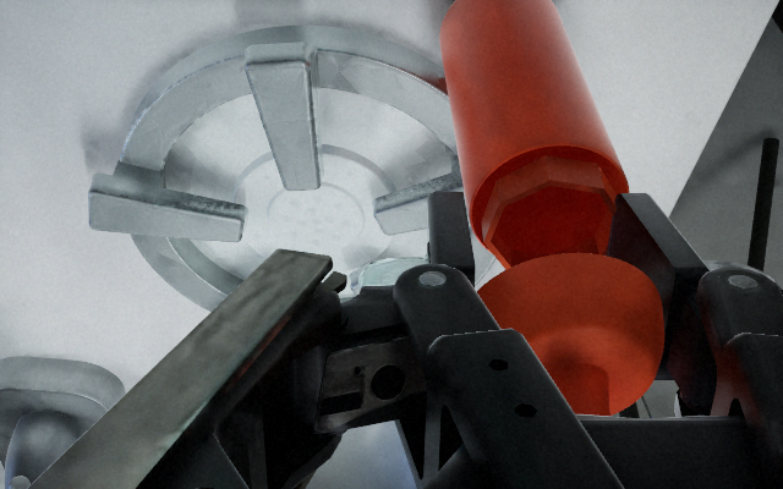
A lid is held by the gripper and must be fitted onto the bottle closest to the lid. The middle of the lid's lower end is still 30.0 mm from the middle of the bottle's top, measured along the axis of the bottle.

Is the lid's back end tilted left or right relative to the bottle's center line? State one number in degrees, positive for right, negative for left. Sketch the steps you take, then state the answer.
Leading end at [559, 322]
10 mm back along its center line: [568, 367]
If it were straight, that would be at [567, 367]
The difference has a component of 0.7 px right
At about 6.04 px/mm, that's 0.7 / 6.04 = 0.1 mm
Its back end leans asin(0.1 / 10) = 1° that way, so its leading end points left
So: 1
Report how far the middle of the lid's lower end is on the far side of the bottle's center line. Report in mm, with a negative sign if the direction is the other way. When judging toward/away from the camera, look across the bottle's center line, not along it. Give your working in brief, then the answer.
Leading end at [559, 322], bottle at [553, 233]
Gap along the axis ≈ 30.0 mm
Pushed straight on, it lands at [538, 207]
Its miss has a component of 27.7 px toward the camera
Scale that way ≈ 3.47 px/mm
Offset = 27.7 / 3.47 = 8.0 mm
So: -8.0
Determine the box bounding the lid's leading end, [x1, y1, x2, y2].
[459, 251, 661, 381]
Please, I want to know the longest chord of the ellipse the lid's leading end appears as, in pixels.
203 px
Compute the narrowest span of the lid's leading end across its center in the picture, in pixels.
127 px
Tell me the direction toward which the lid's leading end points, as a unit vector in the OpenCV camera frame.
[-0.01, -0.70, 0.71]
